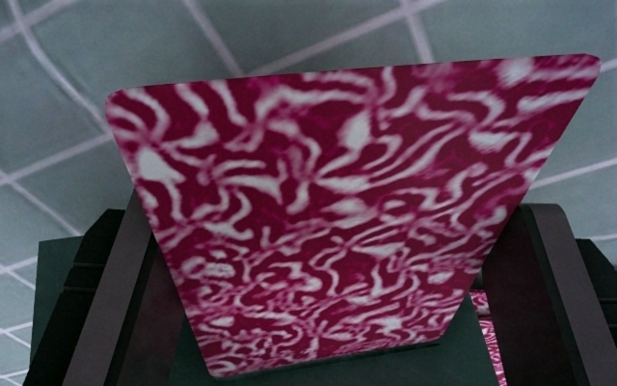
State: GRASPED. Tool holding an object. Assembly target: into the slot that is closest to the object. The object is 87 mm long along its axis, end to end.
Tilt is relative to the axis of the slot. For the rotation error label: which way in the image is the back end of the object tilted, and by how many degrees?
Left, 2°
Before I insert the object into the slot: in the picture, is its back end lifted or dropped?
Lifted
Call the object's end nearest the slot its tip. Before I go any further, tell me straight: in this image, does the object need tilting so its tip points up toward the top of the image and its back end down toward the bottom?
Yes
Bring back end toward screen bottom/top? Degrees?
Toward screen bottom, 10°
